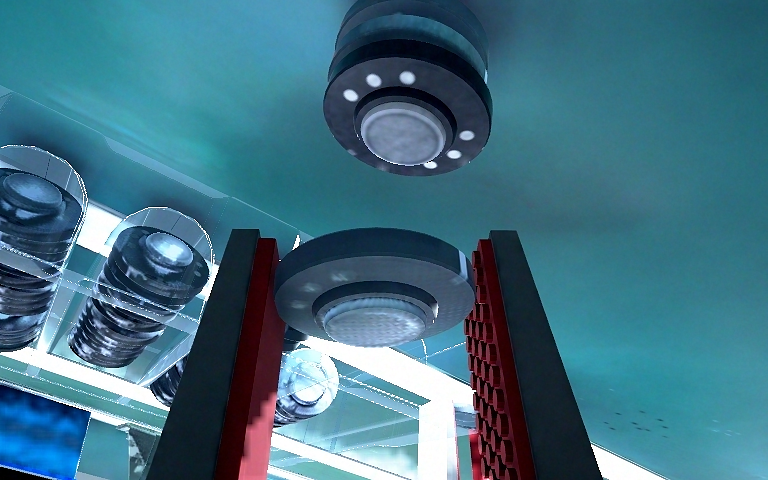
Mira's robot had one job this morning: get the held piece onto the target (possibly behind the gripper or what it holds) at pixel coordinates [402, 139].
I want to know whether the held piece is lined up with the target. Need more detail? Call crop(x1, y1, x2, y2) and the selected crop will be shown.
crop(180, 10, 560, 390)
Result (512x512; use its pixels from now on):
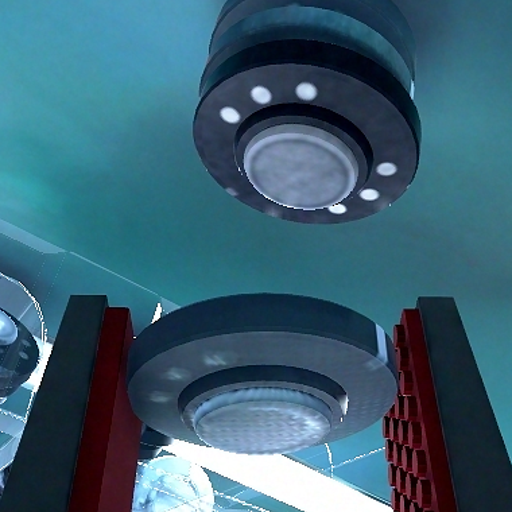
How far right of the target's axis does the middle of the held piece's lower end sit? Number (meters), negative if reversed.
0.0004
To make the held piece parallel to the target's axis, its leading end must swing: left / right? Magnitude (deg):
right, 11 degrees
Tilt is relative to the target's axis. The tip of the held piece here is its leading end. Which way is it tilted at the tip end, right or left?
left
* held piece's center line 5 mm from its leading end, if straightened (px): (255, 398)
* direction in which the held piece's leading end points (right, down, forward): [-0.02, -0.84, 0.54]
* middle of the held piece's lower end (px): (262, 365)
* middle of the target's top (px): (299, 175)
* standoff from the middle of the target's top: 0.0328 m
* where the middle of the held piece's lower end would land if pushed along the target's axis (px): (300, 183)
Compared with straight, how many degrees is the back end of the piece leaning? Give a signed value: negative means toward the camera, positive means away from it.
-2°
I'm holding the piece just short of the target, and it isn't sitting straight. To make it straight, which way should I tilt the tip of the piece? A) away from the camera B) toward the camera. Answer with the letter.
B
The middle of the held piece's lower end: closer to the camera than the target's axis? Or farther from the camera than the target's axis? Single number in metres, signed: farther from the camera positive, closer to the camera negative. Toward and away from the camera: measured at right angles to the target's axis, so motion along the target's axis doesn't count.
0.0019
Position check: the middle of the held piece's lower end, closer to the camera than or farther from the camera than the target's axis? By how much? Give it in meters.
farther, 0.0019 m
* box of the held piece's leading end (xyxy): [128, 290, 395, 421]
